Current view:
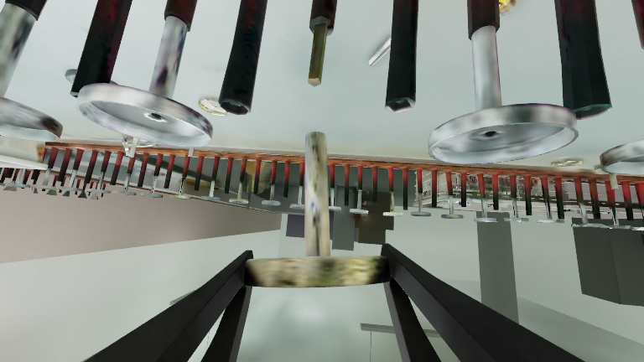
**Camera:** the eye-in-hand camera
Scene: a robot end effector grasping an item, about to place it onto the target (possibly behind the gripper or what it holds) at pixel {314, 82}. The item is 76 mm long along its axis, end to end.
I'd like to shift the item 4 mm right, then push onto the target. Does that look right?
No. That move goes the wrong way. Swing the item's back end 5° left and 10° away from the camera, pivoting on its leading end. Move the item 4 mm left. Then guide it straight on.
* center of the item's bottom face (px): [315, 137]
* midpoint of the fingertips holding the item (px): [317, 256]
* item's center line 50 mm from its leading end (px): [317, 223]
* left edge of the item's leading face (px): [305, 137]
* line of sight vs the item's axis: 58°
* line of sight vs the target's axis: 55°
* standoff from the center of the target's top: 35 mm
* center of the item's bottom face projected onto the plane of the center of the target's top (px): [320, 83]
